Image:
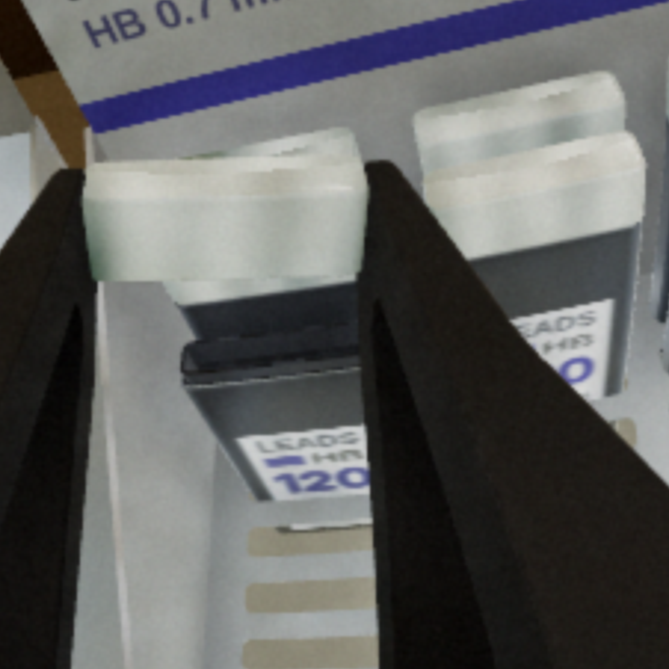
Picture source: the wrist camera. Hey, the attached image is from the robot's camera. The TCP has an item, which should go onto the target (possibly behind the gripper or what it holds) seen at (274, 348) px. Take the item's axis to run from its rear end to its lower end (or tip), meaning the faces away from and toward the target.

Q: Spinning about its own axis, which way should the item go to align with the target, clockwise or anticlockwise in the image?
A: It should go clockwise.

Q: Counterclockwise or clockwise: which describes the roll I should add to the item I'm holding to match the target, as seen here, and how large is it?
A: Clockwise, 6°.

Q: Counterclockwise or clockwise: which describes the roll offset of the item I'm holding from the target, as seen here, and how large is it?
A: Counterclockwise, 6°.

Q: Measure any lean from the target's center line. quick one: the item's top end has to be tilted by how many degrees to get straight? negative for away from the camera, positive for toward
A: +6°

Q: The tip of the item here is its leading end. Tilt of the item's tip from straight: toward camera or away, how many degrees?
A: Toward, 6°

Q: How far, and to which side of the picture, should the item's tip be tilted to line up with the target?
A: 18° to the right

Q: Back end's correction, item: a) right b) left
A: b

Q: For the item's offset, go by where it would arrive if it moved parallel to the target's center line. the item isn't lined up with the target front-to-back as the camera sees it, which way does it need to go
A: back, away from the camera
